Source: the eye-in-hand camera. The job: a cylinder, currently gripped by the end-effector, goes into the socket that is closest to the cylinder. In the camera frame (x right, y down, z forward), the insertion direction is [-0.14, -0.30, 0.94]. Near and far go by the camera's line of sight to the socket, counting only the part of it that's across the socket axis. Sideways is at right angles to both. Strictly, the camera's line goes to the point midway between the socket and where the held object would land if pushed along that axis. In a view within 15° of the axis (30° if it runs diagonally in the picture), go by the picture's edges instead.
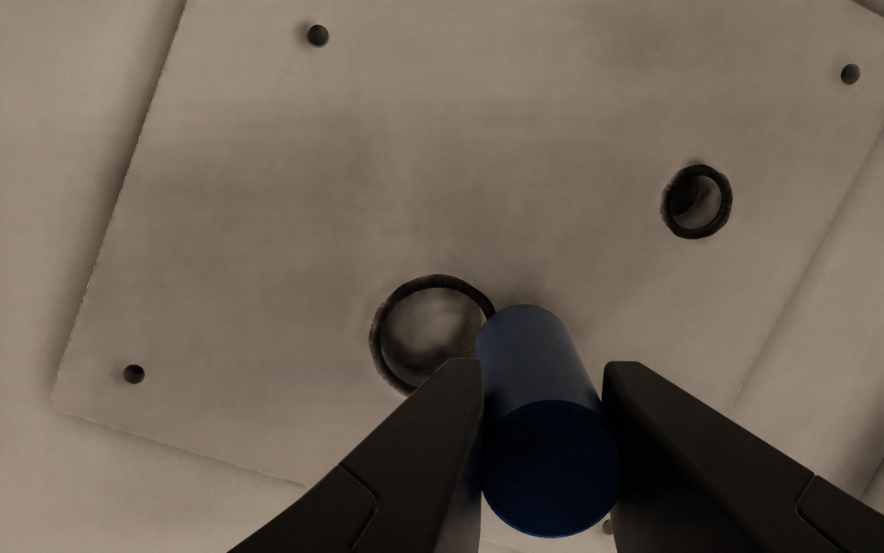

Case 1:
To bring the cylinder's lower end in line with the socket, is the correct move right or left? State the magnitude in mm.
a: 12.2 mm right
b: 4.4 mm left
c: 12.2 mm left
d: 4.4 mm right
c
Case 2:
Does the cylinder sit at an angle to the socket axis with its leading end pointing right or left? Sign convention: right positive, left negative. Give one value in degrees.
+6
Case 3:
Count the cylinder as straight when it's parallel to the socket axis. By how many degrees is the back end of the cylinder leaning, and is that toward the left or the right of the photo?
6°, toward the left.
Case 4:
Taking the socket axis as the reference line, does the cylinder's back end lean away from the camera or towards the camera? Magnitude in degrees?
towards, 10°
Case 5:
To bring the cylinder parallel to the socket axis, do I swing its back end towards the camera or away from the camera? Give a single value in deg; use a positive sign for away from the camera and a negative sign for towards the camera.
+10
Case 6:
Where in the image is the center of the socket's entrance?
[435, 340]
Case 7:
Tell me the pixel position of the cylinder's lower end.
[523, 351]
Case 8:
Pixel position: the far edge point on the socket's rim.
[458, 384]
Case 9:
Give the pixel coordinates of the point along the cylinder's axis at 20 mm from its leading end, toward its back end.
[532, 389]
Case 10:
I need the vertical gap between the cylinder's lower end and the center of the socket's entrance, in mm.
7.2 mm
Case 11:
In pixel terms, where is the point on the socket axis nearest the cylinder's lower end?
[441, 356]
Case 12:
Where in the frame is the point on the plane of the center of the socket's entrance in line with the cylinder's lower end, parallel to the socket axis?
[513, 335]
